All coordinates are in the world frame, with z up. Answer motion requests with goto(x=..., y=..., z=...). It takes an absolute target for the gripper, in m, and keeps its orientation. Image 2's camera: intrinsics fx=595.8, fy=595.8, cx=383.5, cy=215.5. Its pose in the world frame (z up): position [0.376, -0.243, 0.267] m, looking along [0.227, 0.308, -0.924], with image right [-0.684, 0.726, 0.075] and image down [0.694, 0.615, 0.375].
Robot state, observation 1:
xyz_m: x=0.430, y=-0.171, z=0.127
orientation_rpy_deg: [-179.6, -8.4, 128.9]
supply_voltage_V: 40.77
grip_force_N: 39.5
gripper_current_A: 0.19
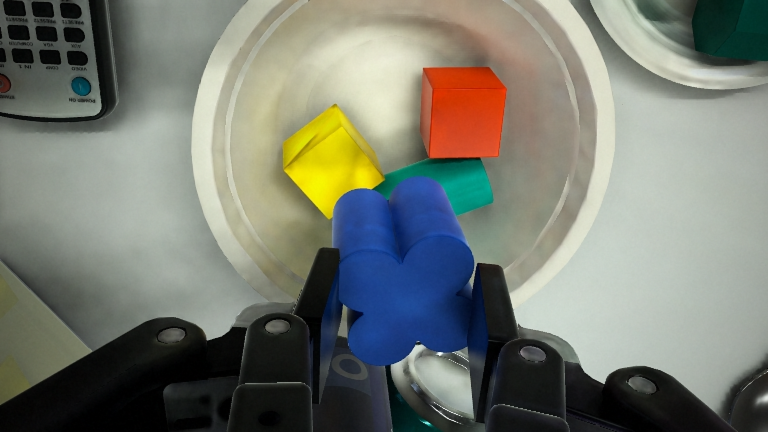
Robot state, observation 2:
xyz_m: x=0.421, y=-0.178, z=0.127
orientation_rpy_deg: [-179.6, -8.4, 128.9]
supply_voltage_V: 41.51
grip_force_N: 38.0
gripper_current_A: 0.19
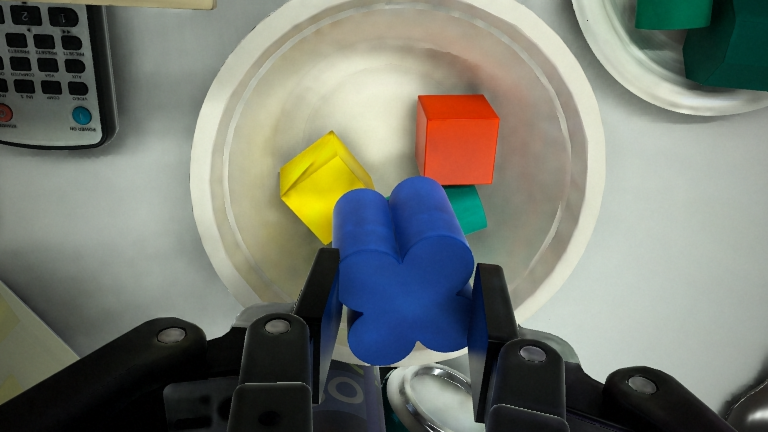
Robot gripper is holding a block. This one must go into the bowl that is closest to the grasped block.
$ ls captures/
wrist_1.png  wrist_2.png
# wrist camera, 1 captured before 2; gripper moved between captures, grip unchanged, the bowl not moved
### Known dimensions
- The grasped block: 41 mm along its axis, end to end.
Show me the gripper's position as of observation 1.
x=0.430, y=-0.171, z=0.127

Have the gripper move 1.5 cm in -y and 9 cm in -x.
goto(x=0.331, y=-0.193, z=0.127)

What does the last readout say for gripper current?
0.19 A

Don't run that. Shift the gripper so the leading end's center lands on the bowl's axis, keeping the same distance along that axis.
goto(x=0.416, y=-0.175, z=0.127)
